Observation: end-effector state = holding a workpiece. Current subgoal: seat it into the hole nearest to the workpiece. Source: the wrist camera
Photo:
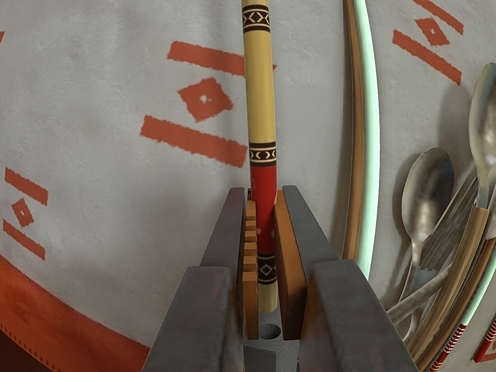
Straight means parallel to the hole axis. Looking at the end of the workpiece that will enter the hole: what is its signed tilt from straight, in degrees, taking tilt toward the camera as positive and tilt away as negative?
-11°
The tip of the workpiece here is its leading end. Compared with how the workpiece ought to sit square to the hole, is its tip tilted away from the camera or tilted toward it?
Away from the camera
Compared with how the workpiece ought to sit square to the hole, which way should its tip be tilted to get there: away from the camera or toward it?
Toward it
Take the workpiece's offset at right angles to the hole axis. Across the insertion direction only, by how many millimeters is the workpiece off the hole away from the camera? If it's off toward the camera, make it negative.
+3.2 mm
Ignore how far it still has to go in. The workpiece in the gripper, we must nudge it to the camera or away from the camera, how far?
To the camera, 3.2 mm.
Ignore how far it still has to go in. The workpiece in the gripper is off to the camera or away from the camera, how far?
Away from the camera, 3.2 mm.
